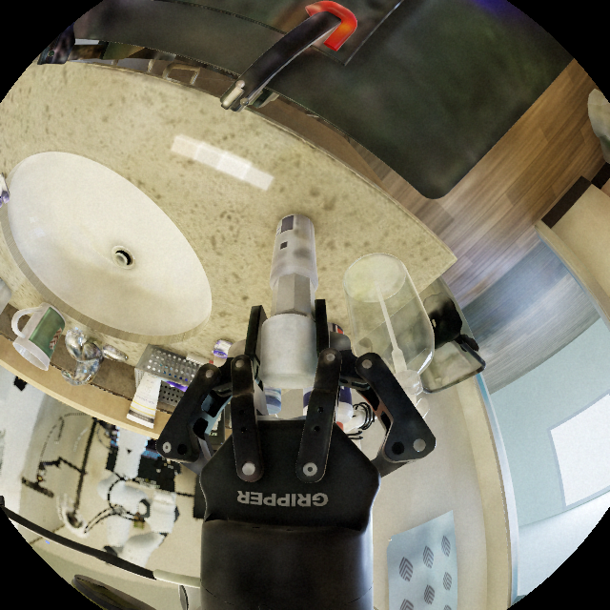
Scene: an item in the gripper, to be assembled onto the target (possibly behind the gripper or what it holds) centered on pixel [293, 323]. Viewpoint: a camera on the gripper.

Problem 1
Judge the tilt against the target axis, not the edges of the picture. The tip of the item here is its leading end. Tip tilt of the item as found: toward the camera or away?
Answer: As found, the tip is tilted 8° toward the camera.

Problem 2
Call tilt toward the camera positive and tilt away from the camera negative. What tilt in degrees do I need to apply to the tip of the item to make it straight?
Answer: -8°

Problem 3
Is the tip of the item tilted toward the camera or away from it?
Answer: toward

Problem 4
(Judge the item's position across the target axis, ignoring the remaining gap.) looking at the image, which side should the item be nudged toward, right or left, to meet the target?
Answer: right
